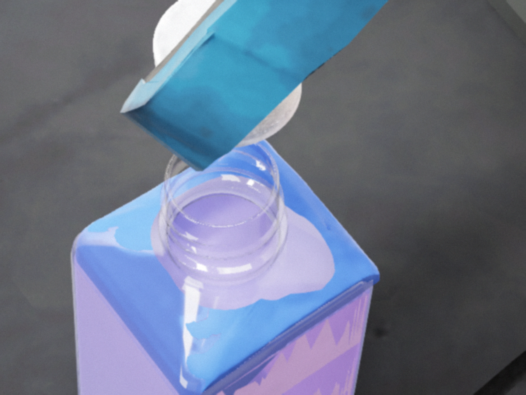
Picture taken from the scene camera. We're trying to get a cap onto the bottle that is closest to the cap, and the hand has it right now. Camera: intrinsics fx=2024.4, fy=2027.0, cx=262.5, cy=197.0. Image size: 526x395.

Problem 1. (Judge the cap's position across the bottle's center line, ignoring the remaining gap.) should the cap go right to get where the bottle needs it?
no
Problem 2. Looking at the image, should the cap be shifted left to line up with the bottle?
Yes
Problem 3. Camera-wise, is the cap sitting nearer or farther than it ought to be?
farther
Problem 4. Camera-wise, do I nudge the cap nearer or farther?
nearer
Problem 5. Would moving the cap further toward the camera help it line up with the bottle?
Yes
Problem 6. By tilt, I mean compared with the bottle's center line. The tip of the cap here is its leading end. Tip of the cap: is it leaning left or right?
Right.
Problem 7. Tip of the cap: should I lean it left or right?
Left.
